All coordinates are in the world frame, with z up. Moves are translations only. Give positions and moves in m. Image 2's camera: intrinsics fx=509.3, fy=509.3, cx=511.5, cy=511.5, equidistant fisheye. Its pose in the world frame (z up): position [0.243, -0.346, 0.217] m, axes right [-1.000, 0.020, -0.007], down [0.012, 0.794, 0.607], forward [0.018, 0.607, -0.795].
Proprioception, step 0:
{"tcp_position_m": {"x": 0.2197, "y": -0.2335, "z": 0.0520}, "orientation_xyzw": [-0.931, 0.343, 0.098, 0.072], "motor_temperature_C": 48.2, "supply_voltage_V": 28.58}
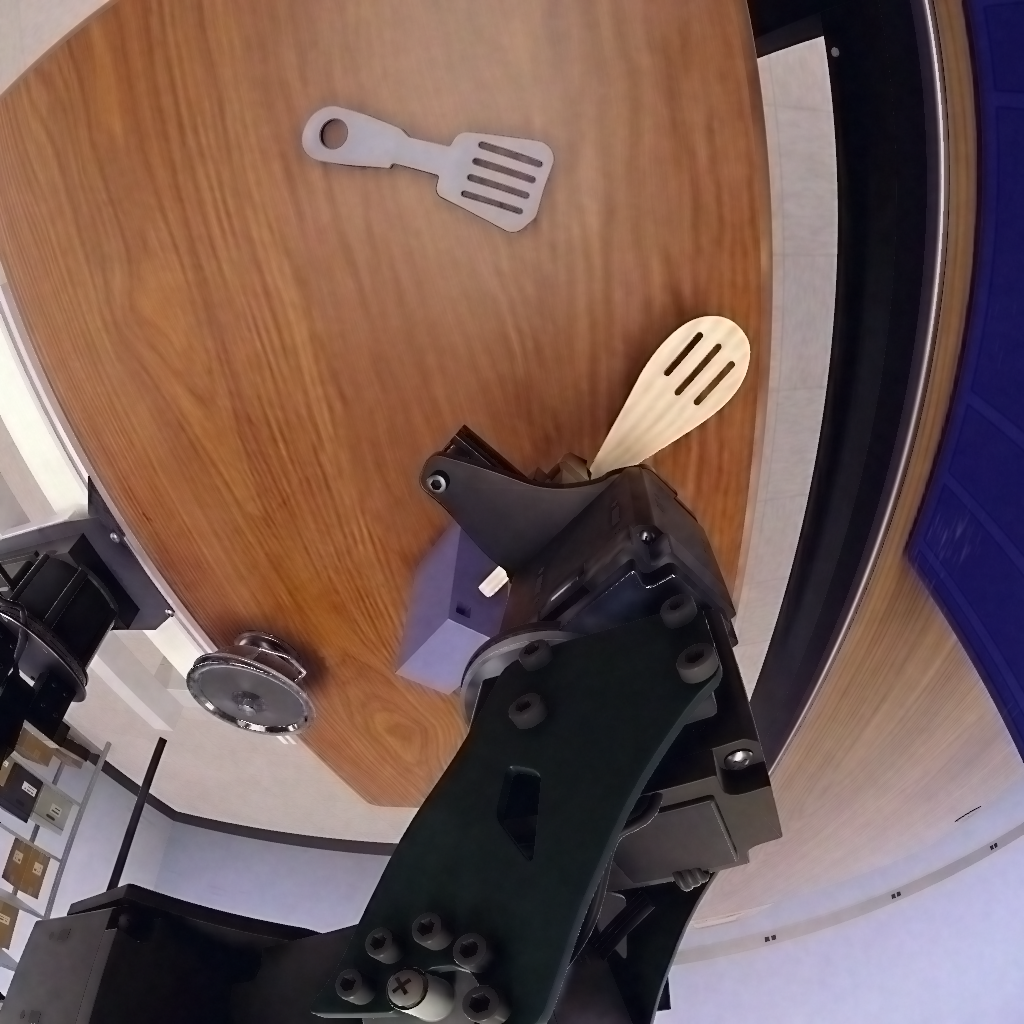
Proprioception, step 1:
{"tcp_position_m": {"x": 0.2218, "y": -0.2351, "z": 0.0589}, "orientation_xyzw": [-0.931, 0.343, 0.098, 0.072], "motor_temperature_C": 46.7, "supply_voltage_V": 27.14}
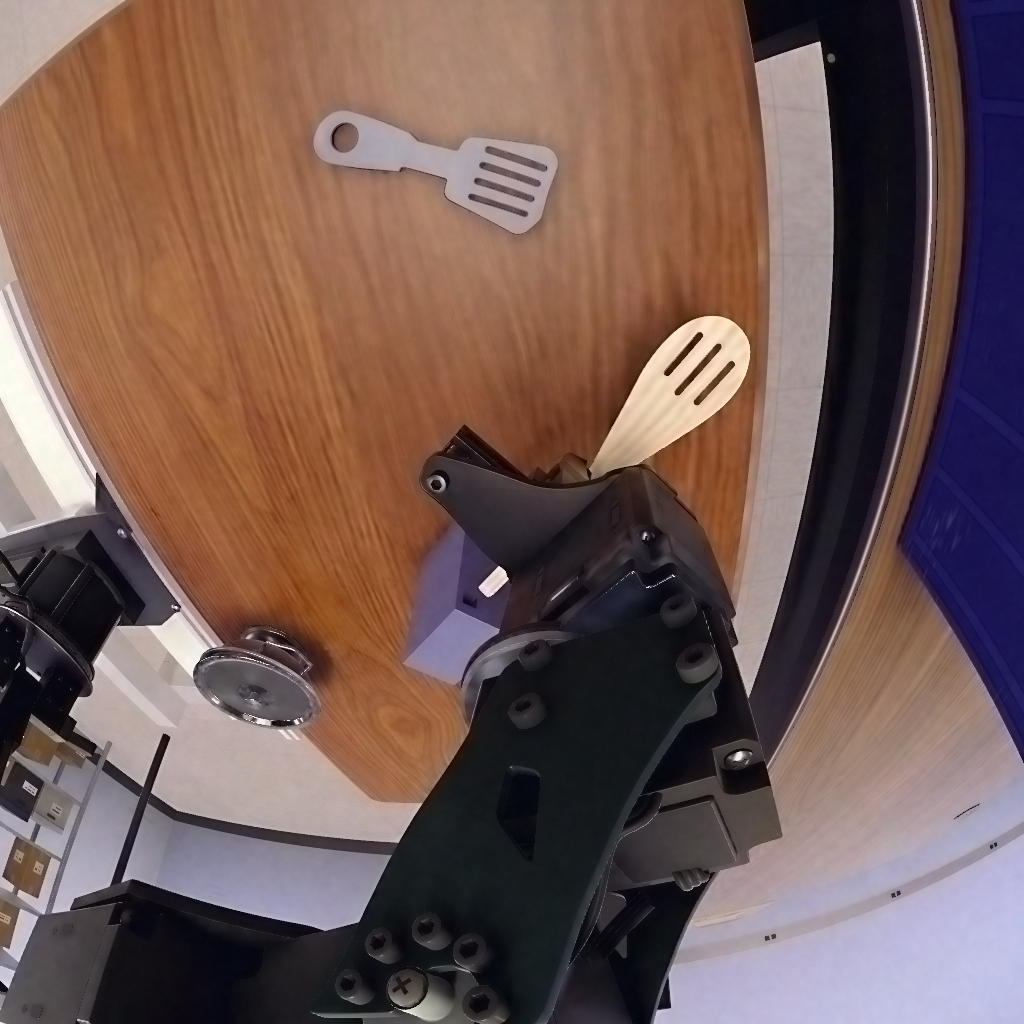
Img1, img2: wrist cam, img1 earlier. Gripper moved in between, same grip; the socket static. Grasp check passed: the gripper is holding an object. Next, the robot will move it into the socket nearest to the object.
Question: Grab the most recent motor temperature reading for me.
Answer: 46.7 C

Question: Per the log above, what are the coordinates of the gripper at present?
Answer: {"x": 0.2218, "y": -0.2351, "z": 0.0589}

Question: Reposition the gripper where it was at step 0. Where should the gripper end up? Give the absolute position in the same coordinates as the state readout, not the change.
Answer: {"x": 0.2197, "y": -0.2335, "z": 0.0520}
